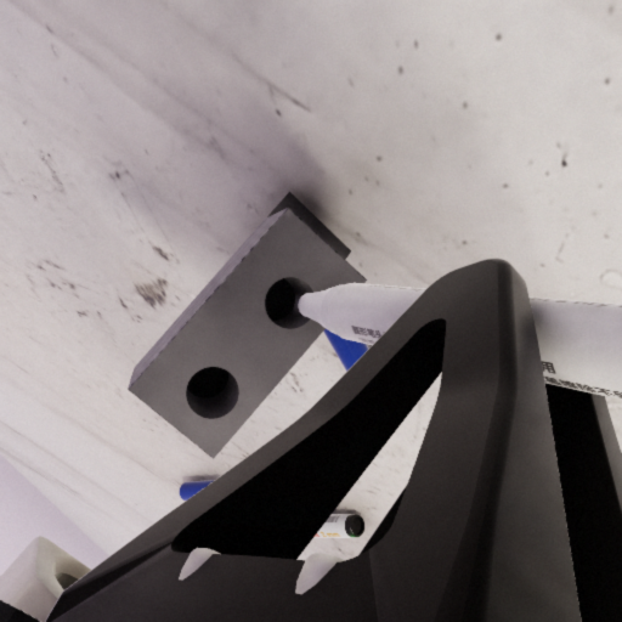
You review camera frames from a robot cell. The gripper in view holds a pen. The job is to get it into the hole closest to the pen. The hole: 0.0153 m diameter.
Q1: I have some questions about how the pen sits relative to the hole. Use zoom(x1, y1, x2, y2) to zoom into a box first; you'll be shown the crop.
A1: zoom(190, 210, 400, 420)
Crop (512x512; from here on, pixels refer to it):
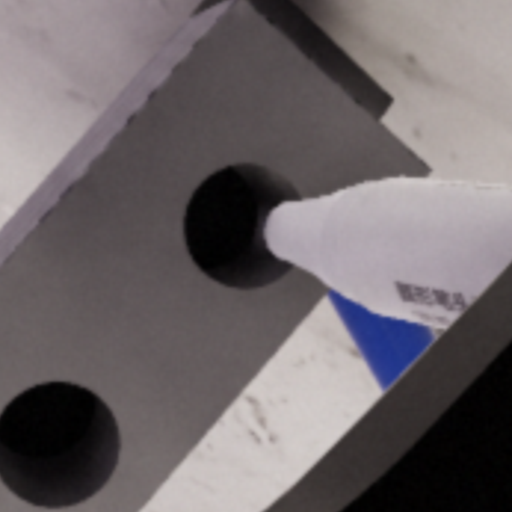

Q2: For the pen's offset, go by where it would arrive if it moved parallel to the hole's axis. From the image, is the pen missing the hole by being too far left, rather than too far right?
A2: Yes

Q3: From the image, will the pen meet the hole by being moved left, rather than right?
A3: No

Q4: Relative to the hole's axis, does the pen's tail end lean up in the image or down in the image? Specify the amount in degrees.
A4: Down, 1°

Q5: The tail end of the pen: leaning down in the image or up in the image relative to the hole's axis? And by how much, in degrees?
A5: Down, 1°

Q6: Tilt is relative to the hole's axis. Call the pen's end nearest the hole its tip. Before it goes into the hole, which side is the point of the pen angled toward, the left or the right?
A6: It's angled toward the left.

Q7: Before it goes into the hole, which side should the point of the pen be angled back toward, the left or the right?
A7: It should be angled back toward the right.

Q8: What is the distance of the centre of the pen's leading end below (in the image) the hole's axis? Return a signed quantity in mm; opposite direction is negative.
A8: -1

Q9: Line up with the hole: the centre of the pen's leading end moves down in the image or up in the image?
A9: Down

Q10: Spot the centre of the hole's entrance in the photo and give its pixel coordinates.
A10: [246, 226]

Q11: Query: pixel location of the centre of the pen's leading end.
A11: [268, 227]

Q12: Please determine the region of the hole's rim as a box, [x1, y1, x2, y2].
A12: [184, 164, 307, 288]

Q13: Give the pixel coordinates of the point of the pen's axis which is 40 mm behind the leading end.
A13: [473, 258]

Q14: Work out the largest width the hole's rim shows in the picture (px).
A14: 126 px

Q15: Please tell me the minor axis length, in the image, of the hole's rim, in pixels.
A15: 123 px

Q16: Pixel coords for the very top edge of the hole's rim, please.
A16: [246, 163]

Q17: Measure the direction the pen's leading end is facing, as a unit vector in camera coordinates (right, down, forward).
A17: [-0.46, -0.08, 0.88]

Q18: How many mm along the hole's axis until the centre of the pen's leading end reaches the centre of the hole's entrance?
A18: Hard to tell from nearly end-on: roughly 23 to 45 mm. A side view would help.

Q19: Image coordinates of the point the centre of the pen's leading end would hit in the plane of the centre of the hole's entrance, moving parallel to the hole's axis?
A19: [227, 217]

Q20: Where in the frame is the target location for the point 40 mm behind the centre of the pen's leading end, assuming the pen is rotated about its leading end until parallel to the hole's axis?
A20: [354, 250]
